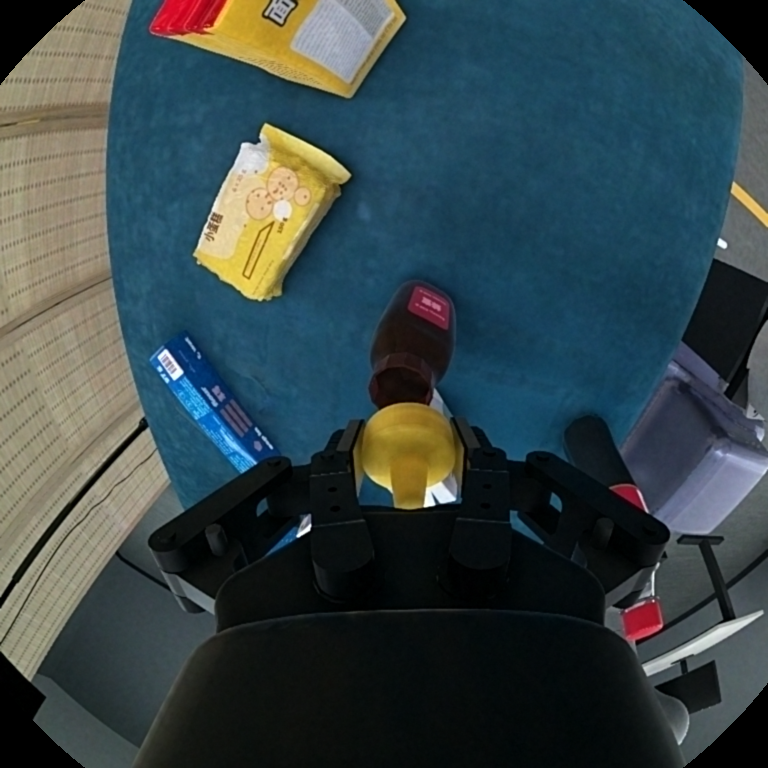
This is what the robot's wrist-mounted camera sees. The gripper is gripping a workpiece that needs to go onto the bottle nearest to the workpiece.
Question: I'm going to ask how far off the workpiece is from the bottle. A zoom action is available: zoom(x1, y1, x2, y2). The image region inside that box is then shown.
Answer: zoom(260, 300, 520, 560)
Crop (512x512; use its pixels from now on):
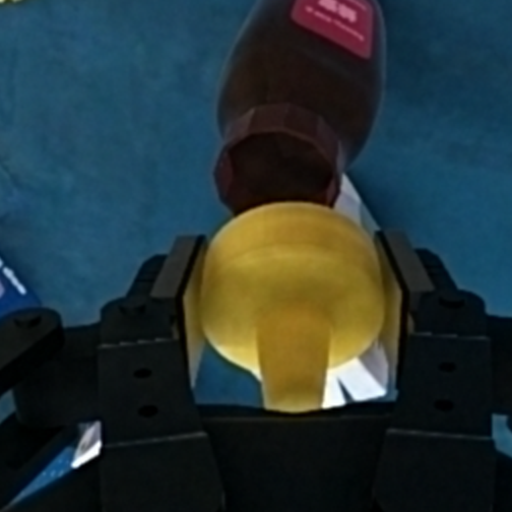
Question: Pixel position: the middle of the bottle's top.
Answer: (276, 183)
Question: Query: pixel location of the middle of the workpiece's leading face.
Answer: (291, 271)
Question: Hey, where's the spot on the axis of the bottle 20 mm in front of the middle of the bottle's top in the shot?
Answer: (264, 227)
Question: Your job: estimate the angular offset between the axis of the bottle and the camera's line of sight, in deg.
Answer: 34°
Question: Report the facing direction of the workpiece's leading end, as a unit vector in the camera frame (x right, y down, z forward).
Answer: [0.04, -0.55, 0.84]
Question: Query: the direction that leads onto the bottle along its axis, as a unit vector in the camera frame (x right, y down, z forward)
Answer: [0.18, -0.52, 0.83]
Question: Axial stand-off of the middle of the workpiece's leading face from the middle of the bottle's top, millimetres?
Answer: 31.4 mm
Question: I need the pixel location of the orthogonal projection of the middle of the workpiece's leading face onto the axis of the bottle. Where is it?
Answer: (256, 256)
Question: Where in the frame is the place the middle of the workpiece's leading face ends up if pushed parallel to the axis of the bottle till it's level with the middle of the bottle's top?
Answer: (306, 196)
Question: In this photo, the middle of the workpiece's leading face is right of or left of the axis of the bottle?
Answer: Right
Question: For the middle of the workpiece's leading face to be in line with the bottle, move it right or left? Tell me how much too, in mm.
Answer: Left, 8.7 mm
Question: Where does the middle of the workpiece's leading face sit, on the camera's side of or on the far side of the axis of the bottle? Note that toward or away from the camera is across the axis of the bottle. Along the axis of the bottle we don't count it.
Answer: Far side
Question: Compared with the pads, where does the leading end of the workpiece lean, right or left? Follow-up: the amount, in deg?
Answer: 0°
